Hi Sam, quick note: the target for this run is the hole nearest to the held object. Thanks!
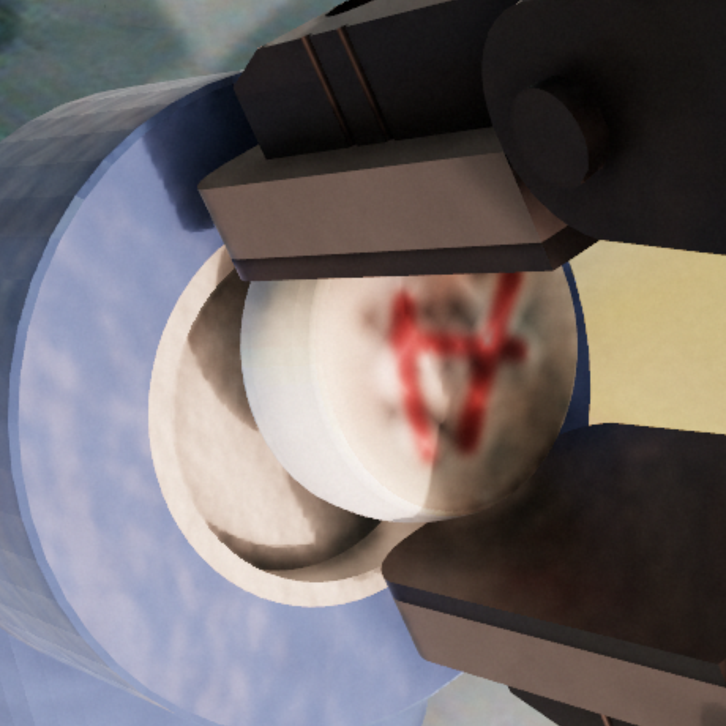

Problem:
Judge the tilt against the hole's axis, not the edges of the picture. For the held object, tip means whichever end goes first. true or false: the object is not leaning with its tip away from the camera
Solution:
true
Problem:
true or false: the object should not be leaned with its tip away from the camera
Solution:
false
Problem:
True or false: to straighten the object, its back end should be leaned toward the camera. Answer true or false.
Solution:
true
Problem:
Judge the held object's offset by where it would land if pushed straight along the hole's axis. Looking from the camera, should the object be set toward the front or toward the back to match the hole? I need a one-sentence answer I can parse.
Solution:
It should be set toward the front.
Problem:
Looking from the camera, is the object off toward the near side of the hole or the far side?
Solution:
Far side
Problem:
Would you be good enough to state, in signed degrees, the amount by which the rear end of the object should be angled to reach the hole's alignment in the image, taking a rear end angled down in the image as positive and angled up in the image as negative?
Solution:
+4.5°
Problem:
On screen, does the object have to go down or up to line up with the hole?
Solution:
Down
